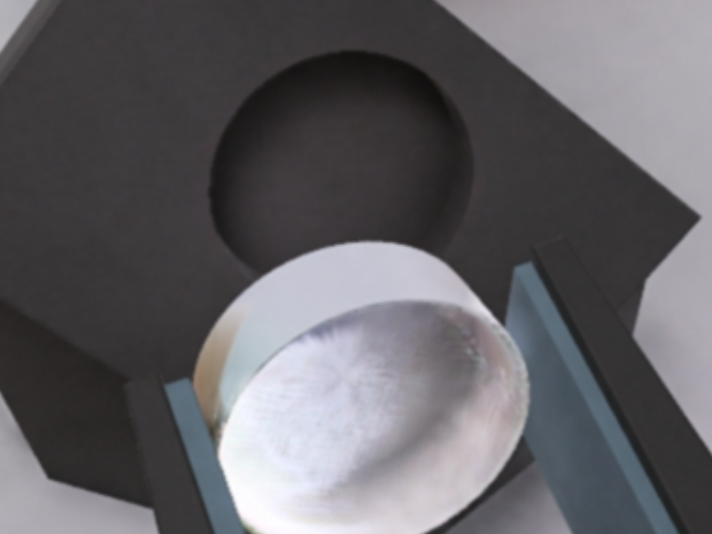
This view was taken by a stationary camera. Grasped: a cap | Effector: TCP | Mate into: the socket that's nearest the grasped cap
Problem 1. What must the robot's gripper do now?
Swing the cap's tail end 6° left and 11° up in the image, pivoting on its leading end. Shift the cap 0.0092 m right and 0.0113 m up in the image. Then push it straight in.
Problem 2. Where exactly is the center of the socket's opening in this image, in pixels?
(342,184)
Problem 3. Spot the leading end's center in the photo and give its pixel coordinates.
(337,368)
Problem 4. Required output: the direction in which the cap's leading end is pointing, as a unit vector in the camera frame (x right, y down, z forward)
[-0.23, -0.55, 0.80]
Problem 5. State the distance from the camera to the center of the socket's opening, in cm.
20.6 cm
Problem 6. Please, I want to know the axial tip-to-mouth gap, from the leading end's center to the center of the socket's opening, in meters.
0.0381 m
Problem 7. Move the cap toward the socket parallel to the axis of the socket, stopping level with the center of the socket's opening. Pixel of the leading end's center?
(279,258)
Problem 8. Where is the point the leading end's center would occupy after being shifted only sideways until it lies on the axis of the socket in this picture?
(414,281)
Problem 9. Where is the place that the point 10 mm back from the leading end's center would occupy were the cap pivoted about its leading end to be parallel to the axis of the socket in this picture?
(356,404)
